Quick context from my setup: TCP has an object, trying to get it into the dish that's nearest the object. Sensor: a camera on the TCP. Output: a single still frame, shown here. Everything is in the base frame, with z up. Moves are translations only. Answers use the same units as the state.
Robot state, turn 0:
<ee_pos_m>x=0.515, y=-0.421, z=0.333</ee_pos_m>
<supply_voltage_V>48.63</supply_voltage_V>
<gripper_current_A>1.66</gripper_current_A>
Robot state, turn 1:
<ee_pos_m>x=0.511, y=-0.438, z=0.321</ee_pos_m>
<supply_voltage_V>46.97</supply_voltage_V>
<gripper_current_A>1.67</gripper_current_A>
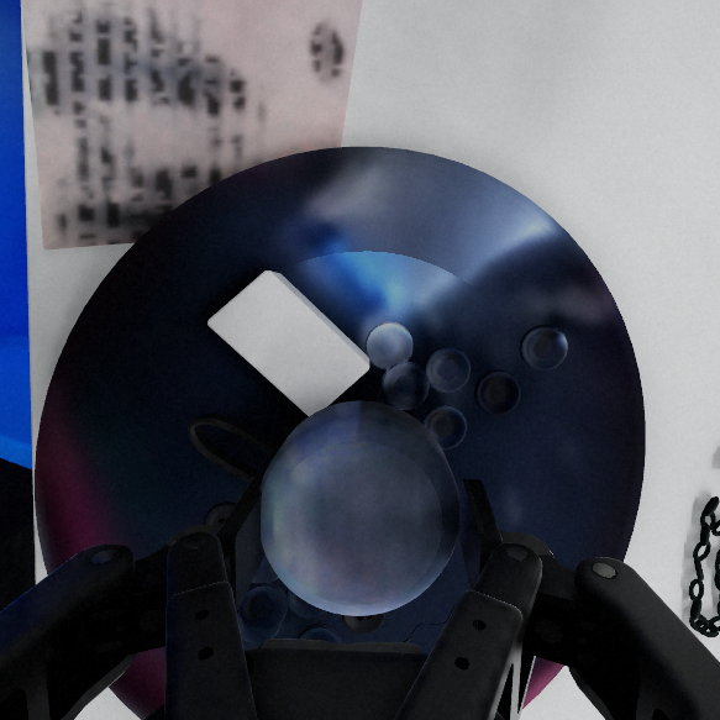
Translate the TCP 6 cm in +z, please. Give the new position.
x=0.511, y=-0.438, z=0.381

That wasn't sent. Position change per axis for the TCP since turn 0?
x=-0.004, y=-0.017, z=-0.012
